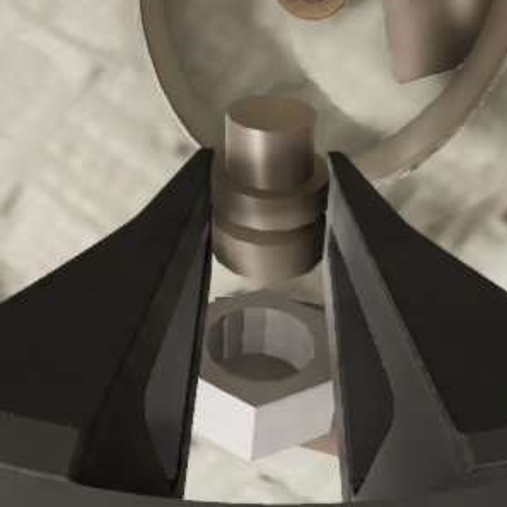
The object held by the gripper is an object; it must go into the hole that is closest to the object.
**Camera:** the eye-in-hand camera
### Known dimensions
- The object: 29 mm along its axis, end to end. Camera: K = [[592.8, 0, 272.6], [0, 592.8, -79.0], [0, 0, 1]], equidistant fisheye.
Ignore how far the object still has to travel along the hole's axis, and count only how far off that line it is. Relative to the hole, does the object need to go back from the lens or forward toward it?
Back from the lens, 4.2 mm.
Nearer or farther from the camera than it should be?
nearer
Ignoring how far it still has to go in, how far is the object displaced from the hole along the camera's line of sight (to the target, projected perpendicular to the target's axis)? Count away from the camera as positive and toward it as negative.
-4.2 mm
